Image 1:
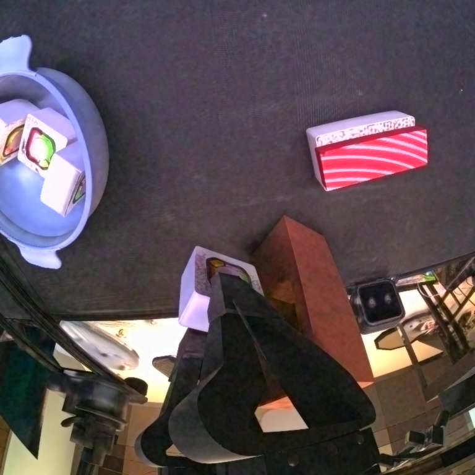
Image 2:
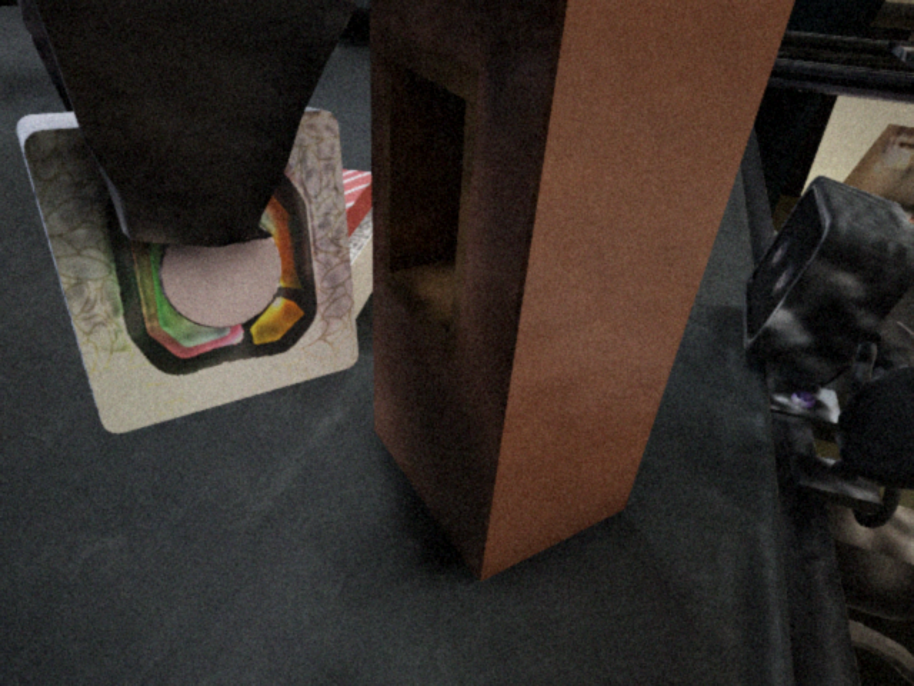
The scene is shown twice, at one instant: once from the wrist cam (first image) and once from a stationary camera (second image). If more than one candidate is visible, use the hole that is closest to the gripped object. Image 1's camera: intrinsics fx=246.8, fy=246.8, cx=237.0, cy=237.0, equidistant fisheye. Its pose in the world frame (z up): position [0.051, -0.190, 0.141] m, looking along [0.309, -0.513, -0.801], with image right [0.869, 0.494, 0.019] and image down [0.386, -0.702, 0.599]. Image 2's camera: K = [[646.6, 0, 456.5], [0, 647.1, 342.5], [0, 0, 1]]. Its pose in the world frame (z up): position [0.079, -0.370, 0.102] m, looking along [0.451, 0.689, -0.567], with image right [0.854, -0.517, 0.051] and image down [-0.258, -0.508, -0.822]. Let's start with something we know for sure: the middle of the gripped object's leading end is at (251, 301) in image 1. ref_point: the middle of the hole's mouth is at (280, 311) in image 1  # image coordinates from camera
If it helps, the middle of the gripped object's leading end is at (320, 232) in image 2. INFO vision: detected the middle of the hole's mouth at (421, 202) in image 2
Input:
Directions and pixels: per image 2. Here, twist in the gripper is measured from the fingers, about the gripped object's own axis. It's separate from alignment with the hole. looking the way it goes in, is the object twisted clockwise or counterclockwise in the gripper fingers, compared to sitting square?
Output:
counterclockwise
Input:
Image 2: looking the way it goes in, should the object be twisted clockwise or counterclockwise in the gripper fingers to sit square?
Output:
clockwise
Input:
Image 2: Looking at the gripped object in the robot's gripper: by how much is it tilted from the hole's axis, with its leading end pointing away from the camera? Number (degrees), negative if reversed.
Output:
3
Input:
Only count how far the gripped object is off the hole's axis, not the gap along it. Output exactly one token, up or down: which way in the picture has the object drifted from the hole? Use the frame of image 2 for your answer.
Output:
down
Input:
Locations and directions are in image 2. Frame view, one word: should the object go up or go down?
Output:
up
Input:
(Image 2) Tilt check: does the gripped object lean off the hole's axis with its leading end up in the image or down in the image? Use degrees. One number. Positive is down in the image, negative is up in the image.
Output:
1
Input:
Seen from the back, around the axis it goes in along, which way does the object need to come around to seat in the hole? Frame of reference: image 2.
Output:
Clockwise
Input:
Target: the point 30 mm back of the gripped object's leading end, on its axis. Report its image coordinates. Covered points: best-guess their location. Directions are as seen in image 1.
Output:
(199, 286)
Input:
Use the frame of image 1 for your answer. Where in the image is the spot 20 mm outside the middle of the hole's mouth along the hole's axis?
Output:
(250, 301)
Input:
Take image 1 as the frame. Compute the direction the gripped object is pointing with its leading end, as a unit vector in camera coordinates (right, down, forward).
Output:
[0.88, 0.34, 0.32]
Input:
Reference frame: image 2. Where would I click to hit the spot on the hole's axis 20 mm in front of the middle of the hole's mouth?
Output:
(311, 222)
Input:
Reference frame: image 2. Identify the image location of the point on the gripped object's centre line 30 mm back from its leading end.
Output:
(116, 266)
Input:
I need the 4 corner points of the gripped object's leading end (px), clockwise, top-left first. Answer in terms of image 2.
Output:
(282, 100), (337, 110), (359, 364), (308, 321)
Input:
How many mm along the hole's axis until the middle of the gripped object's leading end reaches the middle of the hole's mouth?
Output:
18.8 mm
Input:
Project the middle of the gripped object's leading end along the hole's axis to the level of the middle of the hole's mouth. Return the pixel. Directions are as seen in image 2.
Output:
(423, 212)
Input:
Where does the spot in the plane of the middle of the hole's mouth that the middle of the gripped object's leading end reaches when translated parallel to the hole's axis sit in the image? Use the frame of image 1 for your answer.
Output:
(279, 310)
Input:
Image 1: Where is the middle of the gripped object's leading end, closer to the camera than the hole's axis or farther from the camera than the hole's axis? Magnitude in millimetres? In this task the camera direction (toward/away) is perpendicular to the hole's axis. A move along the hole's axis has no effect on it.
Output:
farther, 1.8 mm
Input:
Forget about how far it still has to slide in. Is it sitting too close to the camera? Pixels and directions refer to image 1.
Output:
No
